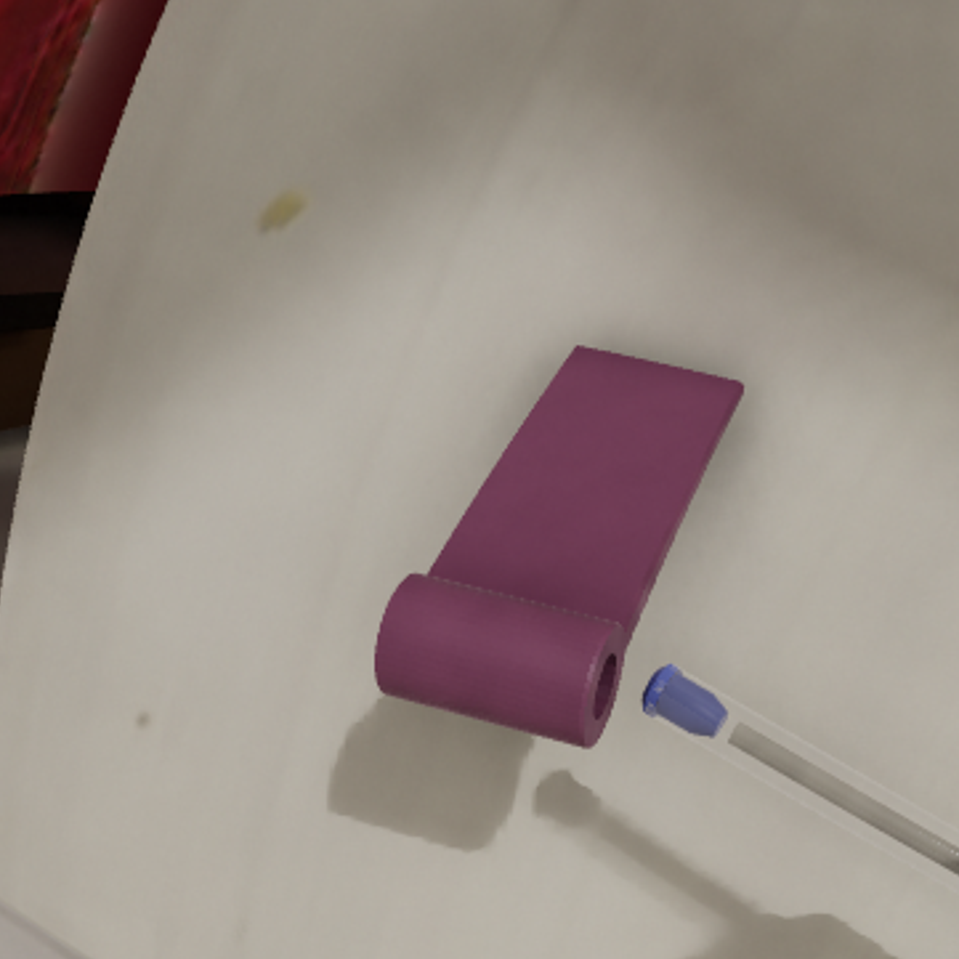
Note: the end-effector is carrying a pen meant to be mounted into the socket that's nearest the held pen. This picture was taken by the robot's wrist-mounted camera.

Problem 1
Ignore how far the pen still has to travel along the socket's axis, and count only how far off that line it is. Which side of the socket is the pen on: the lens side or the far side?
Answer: the far side
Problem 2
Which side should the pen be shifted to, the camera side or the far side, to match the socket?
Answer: The camera side, 7 mm.
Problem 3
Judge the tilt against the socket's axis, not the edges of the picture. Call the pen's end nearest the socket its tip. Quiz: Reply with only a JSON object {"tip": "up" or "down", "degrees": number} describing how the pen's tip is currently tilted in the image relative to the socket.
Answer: {"tip": "up", "degrees": 15}
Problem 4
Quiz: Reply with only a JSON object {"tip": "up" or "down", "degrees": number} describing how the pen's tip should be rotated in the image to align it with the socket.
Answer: {"tip": "down", "degrees": 15}
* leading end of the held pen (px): (651, 684)
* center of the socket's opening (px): (605, 686)
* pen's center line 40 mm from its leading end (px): (909, 833)
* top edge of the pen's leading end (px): (665, 659)
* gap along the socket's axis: 5 mm
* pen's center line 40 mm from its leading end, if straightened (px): (939, 759)
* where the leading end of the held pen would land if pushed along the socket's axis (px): (619, 676)
